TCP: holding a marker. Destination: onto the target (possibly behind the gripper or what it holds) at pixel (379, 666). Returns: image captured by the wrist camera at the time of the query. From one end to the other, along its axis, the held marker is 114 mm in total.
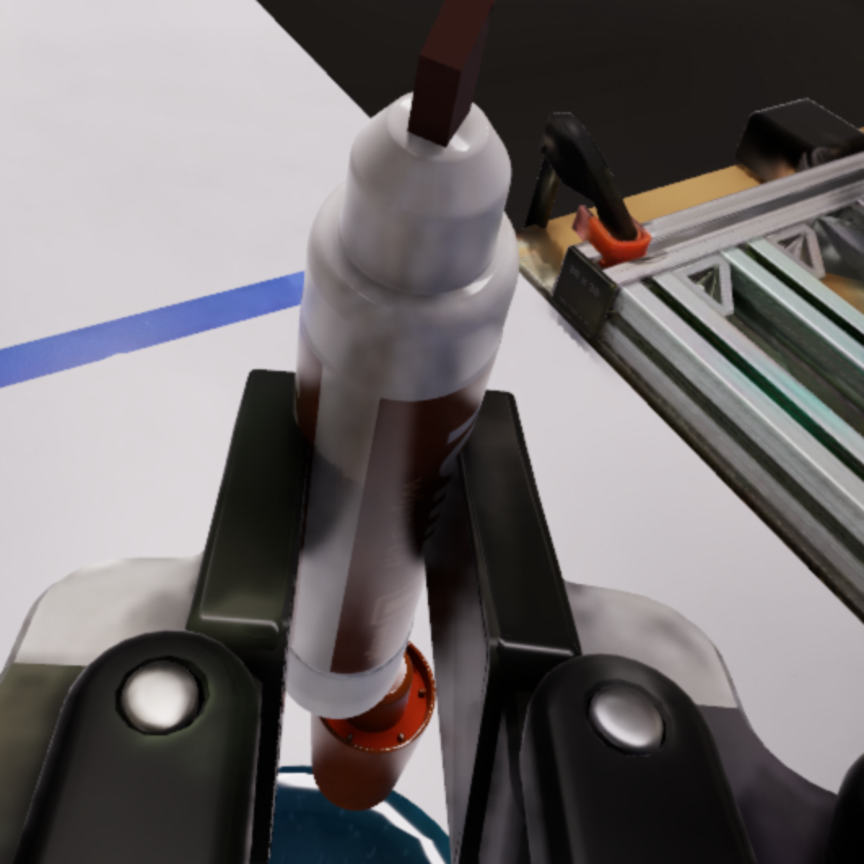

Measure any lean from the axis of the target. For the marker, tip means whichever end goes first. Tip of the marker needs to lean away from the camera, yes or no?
No
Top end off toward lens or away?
toward
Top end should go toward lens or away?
away
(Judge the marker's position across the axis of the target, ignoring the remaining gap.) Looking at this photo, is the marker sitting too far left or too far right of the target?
It's sitting too far left.
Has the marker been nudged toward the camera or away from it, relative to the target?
Toward it
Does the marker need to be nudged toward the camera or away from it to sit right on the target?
Away from it
